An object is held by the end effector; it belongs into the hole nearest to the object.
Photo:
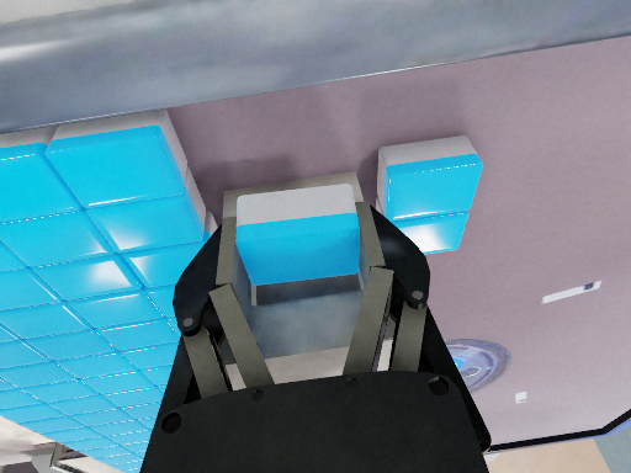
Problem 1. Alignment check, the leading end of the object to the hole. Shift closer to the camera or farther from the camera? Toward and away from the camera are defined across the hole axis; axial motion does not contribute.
Closer
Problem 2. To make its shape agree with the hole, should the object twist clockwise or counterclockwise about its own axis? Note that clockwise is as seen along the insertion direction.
Counterclockwise
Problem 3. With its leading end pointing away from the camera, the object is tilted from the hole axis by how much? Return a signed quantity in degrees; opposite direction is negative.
4
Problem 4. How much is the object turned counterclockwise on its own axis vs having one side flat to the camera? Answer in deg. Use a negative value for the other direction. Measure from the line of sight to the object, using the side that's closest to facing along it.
-4
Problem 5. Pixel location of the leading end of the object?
[303, 257]
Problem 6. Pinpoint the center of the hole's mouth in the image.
[305, 273]
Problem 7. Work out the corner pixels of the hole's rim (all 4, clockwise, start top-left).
[250, 258], [353, 243], [364, 290], [251, 307]
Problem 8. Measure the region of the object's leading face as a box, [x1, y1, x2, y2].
[252, 231, 358, 287]
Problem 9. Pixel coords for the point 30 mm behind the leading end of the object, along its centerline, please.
[297, 219]
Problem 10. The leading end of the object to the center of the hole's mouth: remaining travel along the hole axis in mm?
2.3 mm
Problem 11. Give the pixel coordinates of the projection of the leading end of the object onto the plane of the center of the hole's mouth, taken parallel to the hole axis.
[304, 260]
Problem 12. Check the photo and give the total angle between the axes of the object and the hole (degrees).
5°
